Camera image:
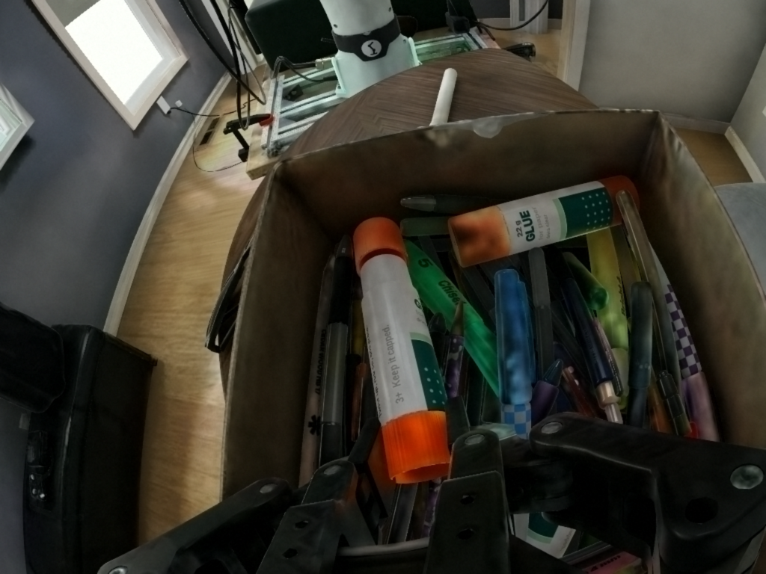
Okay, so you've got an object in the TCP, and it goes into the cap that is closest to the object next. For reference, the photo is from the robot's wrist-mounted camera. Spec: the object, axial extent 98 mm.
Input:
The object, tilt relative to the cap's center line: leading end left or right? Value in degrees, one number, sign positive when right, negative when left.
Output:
-0.9
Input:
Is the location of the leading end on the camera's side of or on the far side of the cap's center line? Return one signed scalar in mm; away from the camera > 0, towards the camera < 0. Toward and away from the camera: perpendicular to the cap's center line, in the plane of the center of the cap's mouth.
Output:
2
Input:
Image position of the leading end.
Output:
(383, 272)
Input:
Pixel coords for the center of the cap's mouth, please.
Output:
(382, 266)
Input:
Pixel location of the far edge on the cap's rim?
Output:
(386, 283)
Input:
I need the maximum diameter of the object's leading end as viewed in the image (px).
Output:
47
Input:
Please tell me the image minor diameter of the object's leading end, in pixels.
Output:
33
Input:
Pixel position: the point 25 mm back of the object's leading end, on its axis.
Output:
(392, 310)
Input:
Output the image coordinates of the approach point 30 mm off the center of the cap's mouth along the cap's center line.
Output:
(391, 313)
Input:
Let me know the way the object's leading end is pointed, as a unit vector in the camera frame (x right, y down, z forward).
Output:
[-0.15, -0.72, 0.68]
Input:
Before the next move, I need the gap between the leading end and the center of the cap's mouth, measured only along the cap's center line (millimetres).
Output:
2
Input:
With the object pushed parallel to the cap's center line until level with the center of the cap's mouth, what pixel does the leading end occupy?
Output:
(383, 268)
